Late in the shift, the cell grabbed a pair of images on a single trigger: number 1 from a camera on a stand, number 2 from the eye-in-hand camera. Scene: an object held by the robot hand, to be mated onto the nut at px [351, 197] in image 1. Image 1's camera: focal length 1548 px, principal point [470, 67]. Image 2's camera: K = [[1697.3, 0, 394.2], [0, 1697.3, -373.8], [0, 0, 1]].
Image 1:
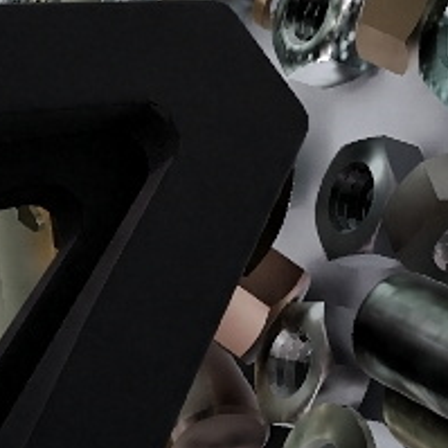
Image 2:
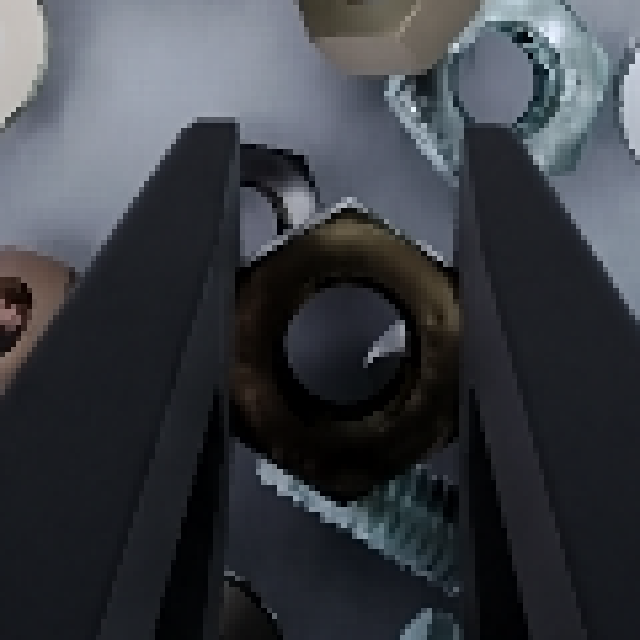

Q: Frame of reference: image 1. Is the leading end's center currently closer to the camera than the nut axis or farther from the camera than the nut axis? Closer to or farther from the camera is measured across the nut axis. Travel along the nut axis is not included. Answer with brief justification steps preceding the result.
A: Leading end at [256, 191], nut at [351, 197]
Gap along the axis ≈ 15.9 mm
Pushed straight on, it lands at [386, 227]
Its miss has a component of 42.6 px closer to the camera
Scale that way ≈ 5.82 px/mm
Offset = 42.6 / 5.82 = 7.3 mm
Answer: Closer

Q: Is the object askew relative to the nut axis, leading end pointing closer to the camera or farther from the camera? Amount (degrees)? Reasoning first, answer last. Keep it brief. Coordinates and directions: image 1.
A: Leading end at [256, 191]
10 mm back along its center line: [158, 171]
If it were straight, that would be at [164, 165]
The difference has a component of 5.5 px farther from the camera
At about 5.42 px/mm, that's 5.5 / 5.42 = 1.0 mm
Its rear end leans asin(1.0 / 10) = 6° that way, so its leading end points closer to the camera
Answer: Closer, 6°
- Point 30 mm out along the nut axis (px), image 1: [95, 122]
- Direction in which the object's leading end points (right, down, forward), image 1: [0.81, 0.22, 0.54]
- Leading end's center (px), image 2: [345, 336]
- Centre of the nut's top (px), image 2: [240, 233]
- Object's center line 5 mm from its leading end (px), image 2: [346, 348]
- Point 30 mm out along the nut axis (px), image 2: [282, 272]
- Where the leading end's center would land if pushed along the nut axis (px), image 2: [315, 308]
